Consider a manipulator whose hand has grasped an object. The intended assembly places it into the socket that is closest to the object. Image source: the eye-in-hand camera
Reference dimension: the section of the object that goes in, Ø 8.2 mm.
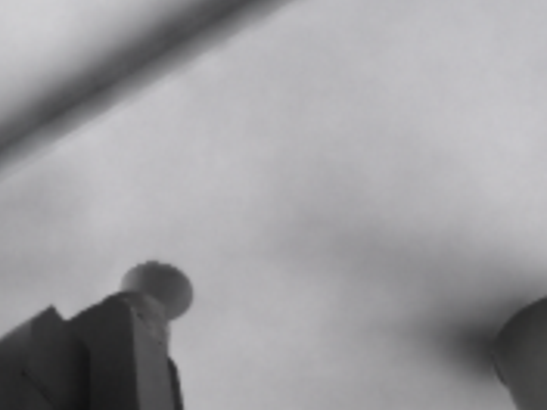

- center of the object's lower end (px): (130, 322)
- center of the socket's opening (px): (155, 293)
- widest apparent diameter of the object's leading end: 78 px
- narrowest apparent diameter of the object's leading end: 63 px
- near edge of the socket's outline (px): (158, 263)
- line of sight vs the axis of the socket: 37.0°
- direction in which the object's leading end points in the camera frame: [0.08, -0.42, 0.90]
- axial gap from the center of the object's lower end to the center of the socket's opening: 0.0138 m
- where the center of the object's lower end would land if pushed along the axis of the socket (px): (139, 248)
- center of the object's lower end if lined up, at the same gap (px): (148, 371)

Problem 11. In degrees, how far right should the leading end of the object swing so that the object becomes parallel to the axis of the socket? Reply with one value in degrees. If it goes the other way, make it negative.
+1.1

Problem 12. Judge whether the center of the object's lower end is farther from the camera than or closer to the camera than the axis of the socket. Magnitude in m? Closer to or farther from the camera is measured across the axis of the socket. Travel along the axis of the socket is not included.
0.0064 m closer

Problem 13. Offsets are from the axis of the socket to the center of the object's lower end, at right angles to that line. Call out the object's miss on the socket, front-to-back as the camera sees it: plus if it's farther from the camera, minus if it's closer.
-6.4 mm
